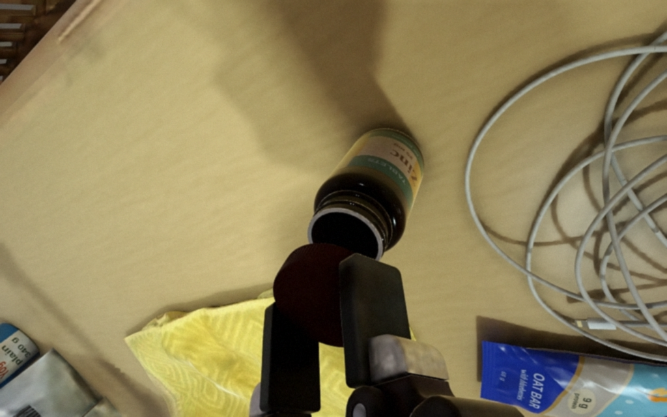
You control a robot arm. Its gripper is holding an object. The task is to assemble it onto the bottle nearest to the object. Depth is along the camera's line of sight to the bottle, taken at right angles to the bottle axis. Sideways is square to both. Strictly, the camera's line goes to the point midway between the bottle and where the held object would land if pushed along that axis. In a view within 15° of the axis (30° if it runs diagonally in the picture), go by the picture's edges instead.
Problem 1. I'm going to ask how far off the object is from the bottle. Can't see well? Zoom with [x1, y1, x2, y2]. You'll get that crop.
[240, 180, 450, 390]
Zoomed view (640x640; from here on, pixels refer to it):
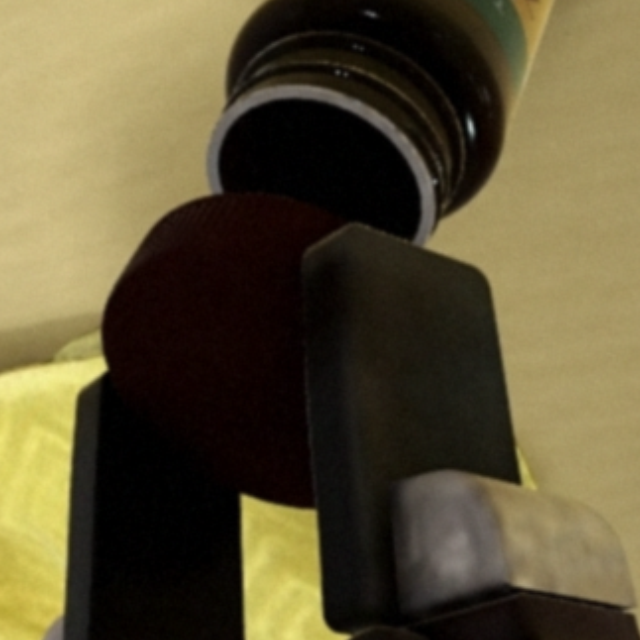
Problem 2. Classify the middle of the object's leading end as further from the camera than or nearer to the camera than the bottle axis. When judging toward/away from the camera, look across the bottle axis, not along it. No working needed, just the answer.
Nearer
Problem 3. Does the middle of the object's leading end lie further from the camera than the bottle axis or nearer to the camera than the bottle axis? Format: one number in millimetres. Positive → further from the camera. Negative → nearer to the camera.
-4
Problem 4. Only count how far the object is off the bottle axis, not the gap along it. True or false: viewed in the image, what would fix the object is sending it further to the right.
False
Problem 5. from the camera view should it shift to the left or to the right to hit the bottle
to the left
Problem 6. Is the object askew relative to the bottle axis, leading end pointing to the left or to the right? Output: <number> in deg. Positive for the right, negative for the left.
0
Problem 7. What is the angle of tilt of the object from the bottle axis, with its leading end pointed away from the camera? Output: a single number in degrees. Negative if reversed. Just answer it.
-1
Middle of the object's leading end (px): (286, 327)
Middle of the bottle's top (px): (315, 191)
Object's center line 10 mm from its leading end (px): (256, 386)
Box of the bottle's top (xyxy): [204, 87, 433, 285]
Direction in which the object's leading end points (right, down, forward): [0.35, -0.52, 0.78]
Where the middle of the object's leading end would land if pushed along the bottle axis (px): (357, 187)
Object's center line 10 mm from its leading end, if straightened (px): (257, 386)
